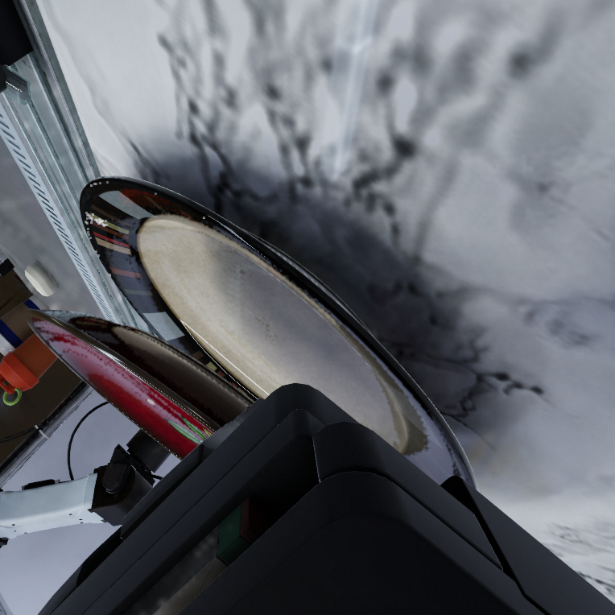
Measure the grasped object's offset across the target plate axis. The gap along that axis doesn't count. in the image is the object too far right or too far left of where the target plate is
too far right

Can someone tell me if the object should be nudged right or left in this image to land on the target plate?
It should be nudged left.

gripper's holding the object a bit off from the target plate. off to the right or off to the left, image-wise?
to the right

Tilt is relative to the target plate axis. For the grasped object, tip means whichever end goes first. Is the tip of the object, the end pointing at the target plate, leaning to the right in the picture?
No

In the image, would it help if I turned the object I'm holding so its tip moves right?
Yes

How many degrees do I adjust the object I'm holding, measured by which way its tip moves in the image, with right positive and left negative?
6°

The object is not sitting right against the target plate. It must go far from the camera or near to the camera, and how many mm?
Far from the camera, by 30.2 mm.

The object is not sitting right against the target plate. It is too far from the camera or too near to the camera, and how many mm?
Too near to the camera, by 30.2 mm.

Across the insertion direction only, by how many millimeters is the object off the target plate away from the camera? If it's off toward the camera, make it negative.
-30.2 mm
